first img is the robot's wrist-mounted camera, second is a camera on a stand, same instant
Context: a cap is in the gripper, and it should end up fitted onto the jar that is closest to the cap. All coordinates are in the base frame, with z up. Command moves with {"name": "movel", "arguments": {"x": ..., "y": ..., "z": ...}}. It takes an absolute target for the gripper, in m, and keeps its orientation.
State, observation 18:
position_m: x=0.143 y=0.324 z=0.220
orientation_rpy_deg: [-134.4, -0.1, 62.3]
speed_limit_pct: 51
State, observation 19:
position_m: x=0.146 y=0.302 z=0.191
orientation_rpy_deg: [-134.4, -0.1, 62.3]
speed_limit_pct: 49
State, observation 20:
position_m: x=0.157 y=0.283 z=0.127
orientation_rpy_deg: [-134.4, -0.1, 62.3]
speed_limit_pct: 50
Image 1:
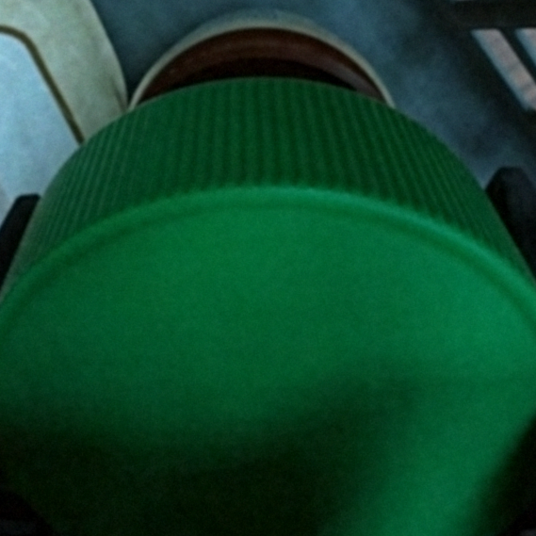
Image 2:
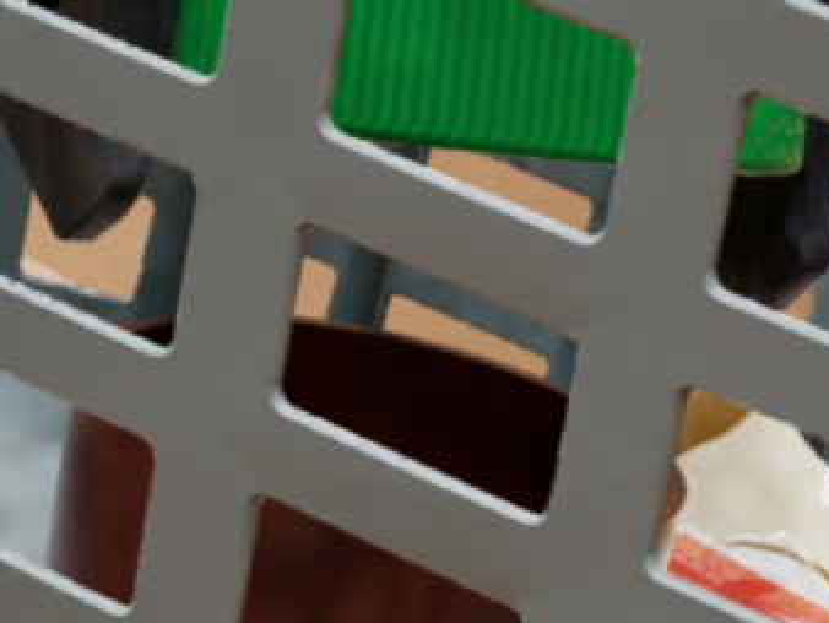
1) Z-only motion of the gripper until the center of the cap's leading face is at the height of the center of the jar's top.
{"name": "movel", "arguments": {"x": 0.157, "y": 0.283, "z": 0.100}}
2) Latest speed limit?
50%
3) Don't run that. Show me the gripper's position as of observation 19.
x=0.146 y=0.302 z=0.191
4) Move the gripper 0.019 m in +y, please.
{"name": "movel", "arguments": {"x": 0.157, "y": 0.302, "z": 0.127}}
